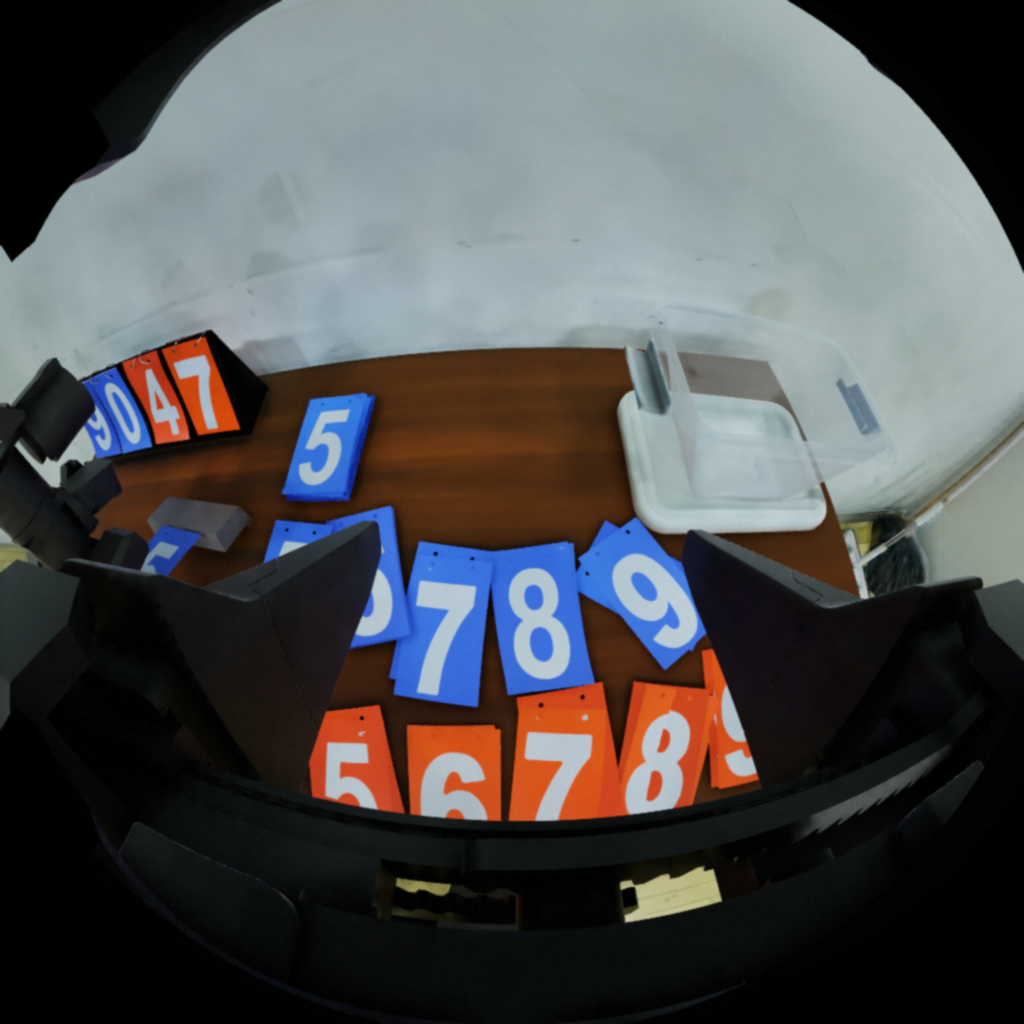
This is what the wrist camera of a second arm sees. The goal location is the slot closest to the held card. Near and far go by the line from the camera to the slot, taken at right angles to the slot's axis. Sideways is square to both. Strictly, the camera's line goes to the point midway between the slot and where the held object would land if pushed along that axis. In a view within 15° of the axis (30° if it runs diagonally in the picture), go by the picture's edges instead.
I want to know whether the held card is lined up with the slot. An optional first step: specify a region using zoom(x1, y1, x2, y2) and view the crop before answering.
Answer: zoom(130, 500, 230, 600)
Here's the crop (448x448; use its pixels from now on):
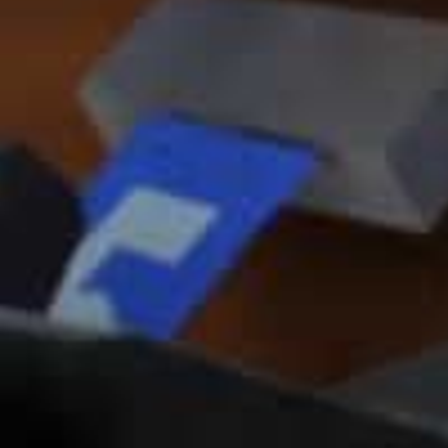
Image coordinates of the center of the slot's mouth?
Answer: (244, 141)
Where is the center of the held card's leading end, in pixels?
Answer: (230, 131)
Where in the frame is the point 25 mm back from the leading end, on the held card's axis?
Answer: (174, 197)
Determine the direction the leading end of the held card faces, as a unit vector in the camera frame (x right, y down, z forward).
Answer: [0.13, -0.63, 0.76]
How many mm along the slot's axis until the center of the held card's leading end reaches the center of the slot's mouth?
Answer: 2.3 mm
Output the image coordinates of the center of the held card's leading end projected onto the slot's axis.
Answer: (239, 147)
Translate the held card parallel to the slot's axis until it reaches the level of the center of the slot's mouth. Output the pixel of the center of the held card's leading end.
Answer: (235, 124)
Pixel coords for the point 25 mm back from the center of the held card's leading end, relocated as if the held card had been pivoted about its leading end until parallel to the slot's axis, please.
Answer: (174, 198)
